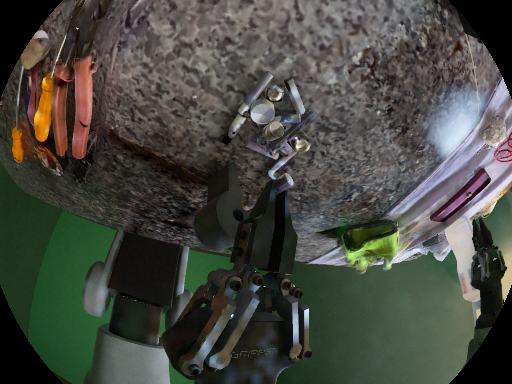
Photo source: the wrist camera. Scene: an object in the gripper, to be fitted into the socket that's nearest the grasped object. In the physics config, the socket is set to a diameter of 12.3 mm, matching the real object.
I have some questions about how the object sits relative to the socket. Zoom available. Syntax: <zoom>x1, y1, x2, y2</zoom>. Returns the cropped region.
<zoom>170, 170, 270, 270</zoom>
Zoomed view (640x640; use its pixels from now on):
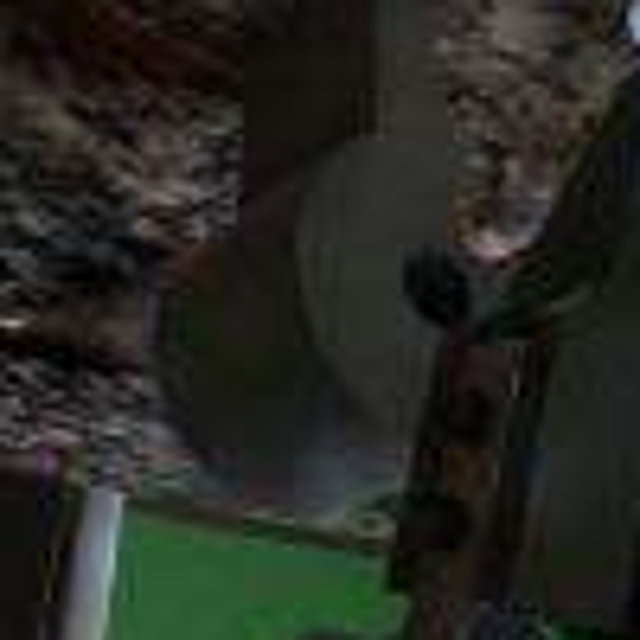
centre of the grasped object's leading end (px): (476, 223)
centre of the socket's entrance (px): (438, 288)
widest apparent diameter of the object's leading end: 79 px
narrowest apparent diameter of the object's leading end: 48 px
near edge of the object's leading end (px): (454, 235)
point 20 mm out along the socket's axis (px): (542, 232)
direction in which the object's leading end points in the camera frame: [-0.72, 0.43, 0.55]
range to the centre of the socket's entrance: 16.3 cm
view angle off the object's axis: 51.5°
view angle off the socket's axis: 47.3°
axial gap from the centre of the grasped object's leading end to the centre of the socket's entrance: 14.3 mm
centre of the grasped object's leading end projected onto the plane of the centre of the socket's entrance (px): (405, 265)
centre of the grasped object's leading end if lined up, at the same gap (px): (511, 249)
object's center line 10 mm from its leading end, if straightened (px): (532, 191)
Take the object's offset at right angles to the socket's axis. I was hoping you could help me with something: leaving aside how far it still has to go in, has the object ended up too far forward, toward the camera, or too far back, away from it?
forward
